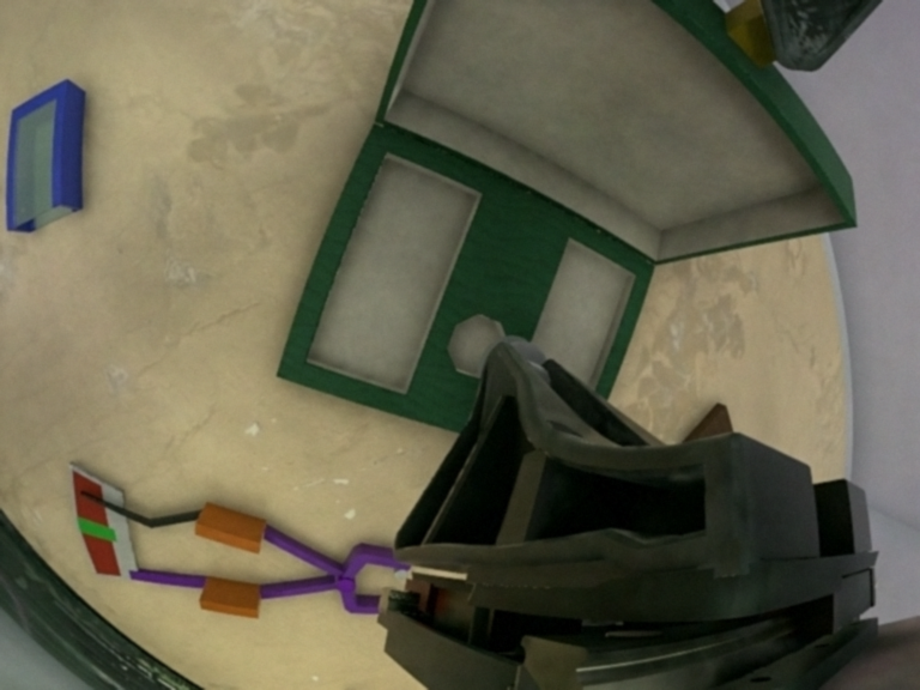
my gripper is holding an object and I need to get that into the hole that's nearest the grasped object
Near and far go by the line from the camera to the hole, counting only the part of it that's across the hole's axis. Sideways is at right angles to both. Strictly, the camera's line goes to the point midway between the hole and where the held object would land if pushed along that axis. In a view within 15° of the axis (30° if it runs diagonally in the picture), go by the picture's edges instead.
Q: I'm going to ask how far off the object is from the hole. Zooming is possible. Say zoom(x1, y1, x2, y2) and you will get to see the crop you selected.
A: zoom(370, 270, 540, 440)
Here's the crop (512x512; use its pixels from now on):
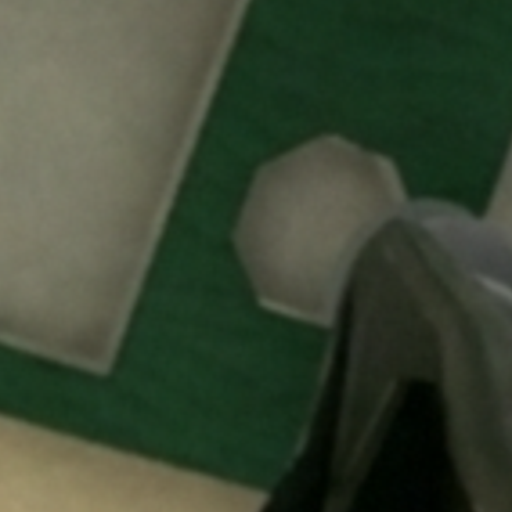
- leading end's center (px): (416, 291)
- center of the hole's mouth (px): (328, 233)
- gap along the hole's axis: 30.8 mm
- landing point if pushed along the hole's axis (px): (343, 251)
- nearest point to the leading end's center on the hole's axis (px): (399, 270)
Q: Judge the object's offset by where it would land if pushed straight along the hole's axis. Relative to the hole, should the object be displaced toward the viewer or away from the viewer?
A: Toward the viewer
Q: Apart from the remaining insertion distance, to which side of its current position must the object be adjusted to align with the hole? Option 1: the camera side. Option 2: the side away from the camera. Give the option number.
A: 1
